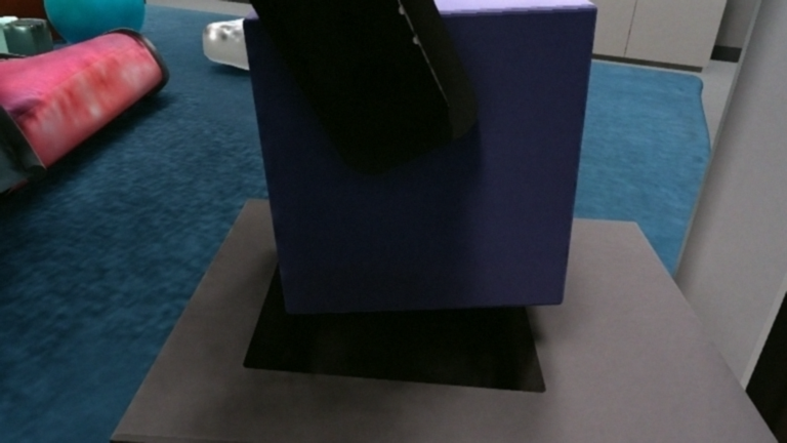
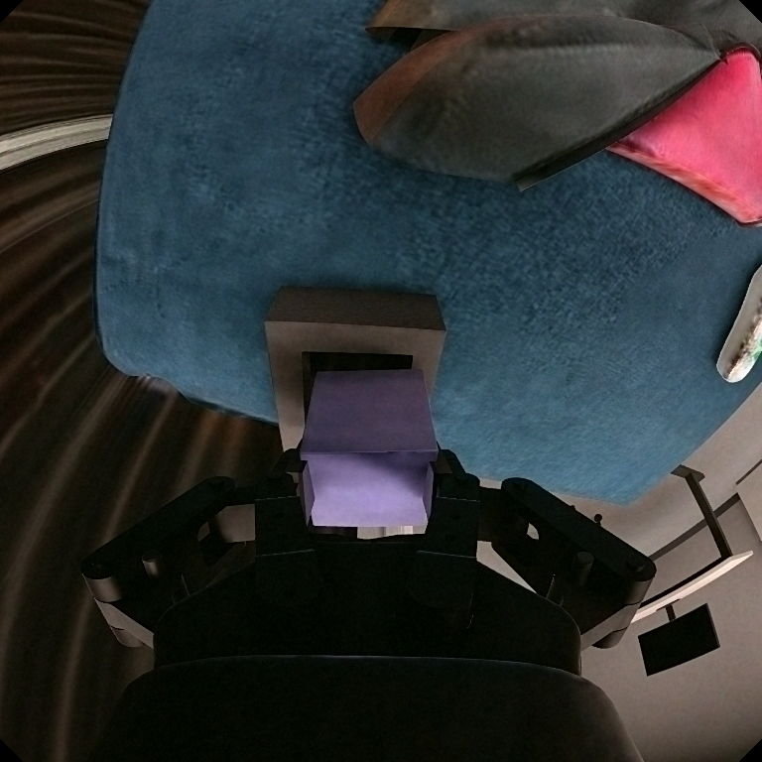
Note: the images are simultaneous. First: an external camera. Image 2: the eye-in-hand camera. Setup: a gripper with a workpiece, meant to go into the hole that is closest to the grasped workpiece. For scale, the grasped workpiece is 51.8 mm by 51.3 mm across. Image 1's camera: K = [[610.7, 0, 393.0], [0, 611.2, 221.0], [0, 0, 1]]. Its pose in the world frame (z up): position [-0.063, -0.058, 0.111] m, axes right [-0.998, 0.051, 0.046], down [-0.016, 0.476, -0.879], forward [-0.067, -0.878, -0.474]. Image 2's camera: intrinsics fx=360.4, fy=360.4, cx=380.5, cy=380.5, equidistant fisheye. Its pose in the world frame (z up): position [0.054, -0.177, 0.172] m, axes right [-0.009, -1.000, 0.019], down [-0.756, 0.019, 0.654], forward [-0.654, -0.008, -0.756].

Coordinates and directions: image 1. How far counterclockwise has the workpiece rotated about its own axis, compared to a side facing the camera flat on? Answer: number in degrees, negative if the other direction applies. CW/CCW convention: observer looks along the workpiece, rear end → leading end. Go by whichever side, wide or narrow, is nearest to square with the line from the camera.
3
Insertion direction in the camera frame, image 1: [-0.05, 0.88, 0.47]
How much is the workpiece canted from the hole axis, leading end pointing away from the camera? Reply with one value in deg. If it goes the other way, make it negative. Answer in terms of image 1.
1
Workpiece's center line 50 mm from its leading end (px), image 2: [367, 490]
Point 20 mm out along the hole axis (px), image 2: [352, 423]
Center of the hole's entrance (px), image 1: [395, 292]
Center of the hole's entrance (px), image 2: [353, 394]
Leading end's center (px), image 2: [368, 410]
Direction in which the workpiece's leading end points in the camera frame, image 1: [0.04, 0.88, 0.48]
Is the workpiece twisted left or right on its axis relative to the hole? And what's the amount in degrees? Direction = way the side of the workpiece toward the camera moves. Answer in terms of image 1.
Right, 4°
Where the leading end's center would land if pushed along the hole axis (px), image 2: [368, 399]
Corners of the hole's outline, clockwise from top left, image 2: [299, 349], [413, 355], [399, 431], [305, 426]
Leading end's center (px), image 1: [412, 241]
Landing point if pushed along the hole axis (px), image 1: [410, 272]
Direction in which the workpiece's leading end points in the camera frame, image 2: [-0.01, -0.59, 0.81]
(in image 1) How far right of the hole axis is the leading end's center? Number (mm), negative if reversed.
3
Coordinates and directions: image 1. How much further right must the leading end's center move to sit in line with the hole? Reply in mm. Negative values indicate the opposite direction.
-3
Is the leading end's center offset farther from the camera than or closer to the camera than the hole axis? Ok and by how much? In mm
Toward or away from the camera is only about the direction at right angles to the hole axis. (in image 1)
Farther, 8 mm
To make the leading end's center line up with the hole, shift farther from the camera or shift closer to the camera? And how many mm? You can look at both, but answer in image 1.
Closer, 8 mm
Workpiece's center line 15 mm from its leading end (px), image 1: [410, 178]
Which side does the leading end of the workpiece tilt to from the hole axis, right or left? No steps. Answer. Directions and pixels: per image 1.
Right
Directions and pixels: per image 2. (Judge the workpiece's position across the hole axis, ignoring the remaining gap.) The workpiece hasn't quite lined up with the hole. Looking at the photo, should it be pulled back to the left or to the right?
It should be pulled back to the left.
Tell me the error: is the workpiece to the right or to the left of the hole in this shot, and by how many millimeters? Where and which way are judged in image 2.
To the right, 8 millimeters
